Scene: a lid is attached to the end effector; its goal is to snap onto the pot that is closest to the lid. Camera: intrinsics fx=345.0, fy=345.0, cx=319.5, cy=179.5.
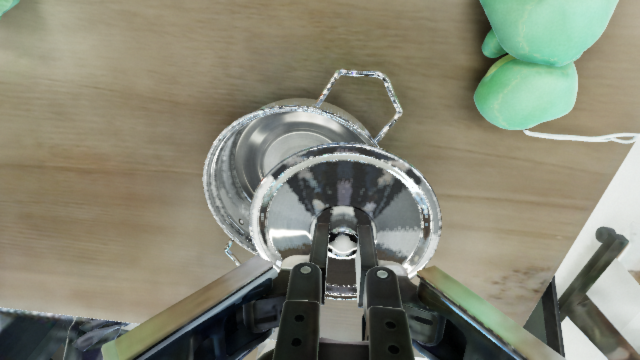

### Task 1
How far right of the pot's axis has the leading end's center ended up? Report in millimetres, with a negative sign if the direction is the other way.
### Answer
25.6
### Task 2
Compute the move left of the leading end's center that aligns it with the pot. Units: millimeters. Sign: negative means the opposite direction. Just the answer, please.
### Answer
25.6
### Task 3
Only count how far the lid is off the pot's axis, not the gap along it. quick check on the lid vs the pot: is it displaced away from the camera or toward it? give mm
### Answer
away from the camera, 12.2 mm
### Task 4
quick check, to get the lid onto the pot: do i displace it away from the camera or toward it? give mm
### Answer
toward the camera, 12.2 mm
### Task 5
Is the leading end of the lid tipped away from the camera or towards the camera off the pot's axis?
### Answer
away
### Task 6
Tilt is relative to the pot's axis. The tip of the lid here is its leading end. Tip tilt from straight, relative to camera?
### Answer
3° away from the camera.
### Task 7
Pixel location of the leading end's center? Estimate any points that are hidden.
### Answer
x=343, y=229
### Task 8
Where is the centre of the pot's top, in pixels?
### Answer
x=297, y=197
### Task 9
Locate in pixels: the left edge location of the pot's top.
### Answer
x=202, y=184
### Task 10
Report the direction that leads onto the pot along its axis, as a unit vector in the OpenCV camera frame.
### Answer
[0.08, -0.53, 0.85]
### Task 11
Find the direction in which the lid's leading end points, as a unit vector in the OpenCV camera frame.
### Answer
[0.07, -0.48, 0.87]
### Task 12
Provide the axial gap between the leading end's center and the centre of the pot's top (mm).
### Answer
5.4 mm
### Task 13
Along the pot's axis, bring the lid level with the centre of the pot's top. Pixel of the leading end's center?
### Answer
x=343, y=222
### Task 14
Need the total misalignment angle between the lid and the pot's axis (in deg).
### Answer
3°
